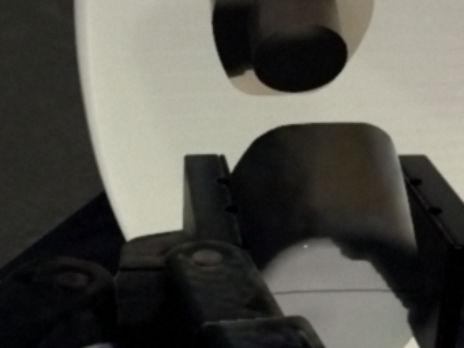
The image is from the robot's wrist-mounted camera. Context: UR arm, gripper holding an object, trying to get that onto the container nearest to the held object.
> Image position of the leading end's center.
(307, 212)

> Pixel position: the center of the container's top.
(301, 59)

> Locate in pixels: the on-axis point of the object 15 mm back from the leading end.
(320, 284)

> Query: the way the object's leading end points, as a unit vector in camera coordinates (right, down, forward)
[0.01, -0.76, 0.65]

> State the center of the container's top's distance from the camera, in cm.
18.3 cm

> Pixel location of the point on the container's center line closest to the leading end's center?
(324, 194)

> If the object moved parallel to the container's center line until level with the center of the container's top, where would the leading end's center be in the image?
(286, 77)

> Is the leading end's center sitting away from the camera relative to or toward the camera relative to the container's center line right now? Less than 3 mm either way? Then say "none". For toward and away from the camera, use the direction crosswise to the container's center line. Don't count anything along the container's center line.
away

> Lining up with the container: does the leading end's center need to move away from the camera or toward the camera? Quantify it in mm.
toward, 4.1 mm
